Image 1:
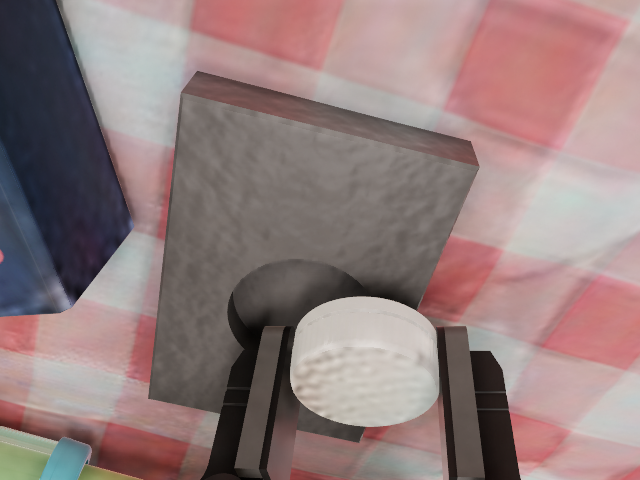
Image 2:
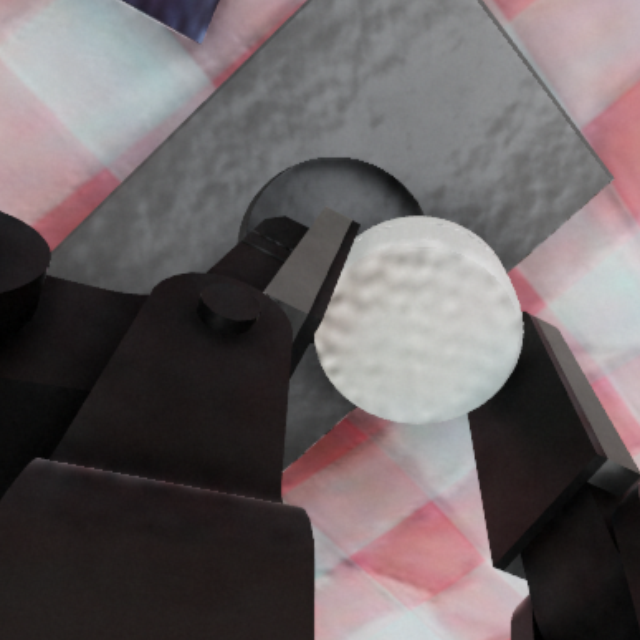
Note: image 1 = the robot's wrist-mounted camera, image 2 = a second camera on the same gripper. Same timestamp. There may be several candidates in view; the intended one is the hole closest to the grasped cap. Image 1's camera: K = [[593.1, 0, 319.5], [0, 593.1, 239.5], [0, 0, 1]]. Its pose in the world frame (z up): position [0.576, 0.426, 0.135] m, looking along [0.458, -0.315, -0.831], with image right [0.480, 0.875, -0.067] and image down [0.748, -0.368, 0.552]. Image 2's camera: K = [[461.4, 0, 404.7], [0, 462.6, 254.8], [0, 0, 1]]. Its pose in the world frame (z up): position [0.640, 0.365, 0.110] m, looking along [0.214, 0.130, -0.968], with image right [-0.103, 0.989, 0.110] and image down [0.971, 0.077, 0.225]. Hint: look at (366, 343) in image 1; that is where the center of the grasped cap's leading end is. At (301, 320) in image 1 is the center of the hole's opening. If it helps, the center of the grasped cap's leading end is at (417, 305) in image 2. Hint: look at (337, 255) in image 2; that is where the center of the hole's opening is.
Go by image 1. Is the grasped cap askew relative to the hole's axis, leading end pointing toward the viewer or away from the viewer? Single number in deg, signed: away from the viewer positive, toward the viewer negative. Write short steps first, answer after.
Leading end at (366, 343)
10 mm back along its center line: (364, 377)
If it were straight, that would be at (365, 373)
The difference has a component of 5.1 px away from the viewer
At about 3.01 px/mm, that's 5.1 / 3.01 = 1.7 mm
Its tail end leans asin(1.7 / 10) = 10° that way, so its leading end points toward the viewer
Answer: -10

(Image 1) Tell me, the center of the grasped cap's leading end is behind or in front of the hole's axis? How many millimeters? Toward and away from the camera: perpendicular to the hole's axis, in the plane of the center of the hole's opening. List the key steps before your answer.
Image 1: leading end at (366, 343), hole at (301, 320)
Image 2: leading end at (417, 305), hole at (337, 255)
Let g be the gap along the axis, d the offset away from image 1's camera, and s the offset to the right in image 1
s ≈ 17.0 mm
In image 1 it looks 3.5 mm out along the axis: 0.66 g + 0.74 d - 0.06 s = 3.5
In image 2 it looks 7.2 mm out along the axis: 0.23 g + 0.87 d + 0.44 s = 7.2
Solving: g = 10.2 mm, d = -3.0 mm
Answer: 3.0 mm in front

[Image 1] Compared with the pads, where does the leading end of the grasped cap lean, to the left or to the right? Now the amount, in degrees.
0°

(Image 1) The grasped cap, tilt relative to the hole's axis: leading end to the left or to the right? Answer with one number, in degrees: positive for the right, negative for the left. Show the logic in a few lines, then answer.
Leading end at (366, 343)
10 mm back along its center line: (364, 377)
If it were straight, that would be at (365, 373)
The difference has a component of 0.9 px to the left
At about 4.25 px/mm, that's 0.9 / 4.25 = 0.2 mm
Its tail end leans asin(0.2 / 10) = 1° that way, so its leading end points to the right
Answer: 1

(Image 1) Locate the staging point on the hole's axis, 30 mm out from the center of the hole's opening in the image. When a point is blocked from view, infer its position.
(289, 408)

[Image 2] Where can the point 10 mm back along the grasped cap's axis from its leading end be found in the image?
(418, 331)

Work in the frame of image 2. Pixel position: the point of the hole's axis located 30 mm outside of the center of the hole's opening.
(330, 303)

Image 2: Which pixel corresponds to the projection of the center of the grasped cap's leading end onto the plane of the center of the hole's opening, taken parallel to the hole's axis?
(410, 289)

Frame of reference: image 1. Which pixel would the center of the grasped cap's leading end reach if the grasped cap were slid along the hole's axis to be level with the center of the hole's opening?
(366, 316)

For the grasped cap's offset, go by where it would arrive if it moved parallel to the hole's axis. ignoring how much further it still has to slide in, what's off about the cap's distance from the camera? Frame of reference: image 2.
it's too far

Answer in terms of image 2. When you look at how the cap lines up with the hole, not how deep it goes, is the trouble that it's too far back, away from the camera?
Yes
